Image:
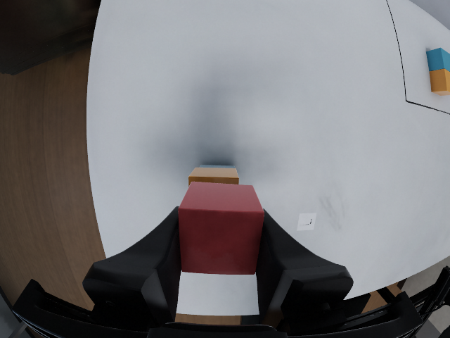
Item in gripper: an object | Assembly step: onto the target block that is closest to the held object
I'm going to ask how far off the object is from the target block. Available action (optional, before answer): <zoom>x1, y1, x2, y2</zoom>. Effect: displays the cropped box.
<zoom>150, 150, 280, 280</zoom>
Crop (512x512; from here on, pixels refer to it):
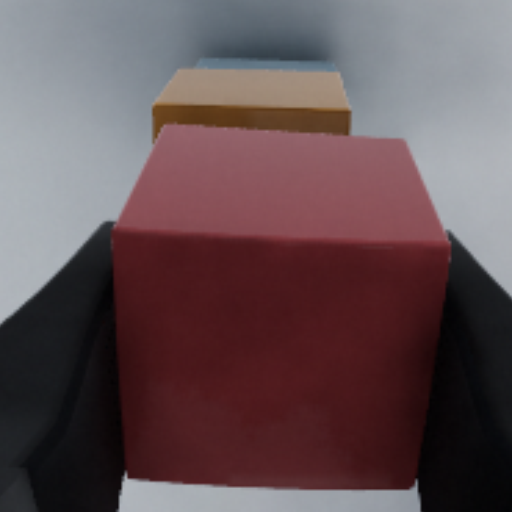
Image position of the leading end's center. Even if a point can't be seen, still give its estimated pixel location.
x=280, y=241
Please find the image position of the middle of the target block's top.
x=249, y=201
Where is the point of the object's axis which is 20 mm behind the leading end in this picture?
x=278, y=299
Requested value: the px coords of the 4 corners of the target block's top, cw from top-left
x=150, y=102, x=352, y=108, x=343, y=291, x=154, y=284
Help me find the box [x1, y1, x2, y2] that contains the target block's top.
[150, 102, 352, 291]
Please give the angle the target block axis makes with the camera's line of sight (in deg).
20
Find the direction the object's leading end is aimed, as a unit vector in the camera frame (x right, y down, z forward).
[-0.01, -0.24, 0.97]
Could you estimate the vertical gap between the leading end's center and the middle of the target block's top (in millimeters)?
28
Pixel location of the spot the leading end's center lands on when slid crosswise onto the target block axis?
x=241, y=257
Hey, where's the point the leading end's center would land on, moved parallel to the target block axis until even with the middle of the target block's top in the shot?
x=281, y=186
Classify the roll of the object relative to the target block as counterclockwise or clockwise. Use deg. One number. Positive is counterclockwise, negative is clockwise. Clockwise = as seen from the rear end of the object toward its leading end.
-1
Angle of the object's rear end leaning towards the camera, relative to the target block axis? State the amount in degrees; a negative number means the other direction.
-3
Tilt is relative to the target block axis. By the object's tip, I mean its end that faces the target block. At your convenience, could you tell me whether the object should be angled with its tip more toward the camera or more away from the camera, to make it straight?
Away
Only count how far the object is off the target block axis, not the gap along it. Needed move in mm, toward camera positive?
-4 mm
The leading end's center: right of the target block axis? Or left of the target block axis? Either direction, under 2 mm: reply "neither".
Right
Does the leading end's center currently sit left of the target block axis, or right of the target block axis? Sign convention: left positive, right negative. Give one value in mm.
-6
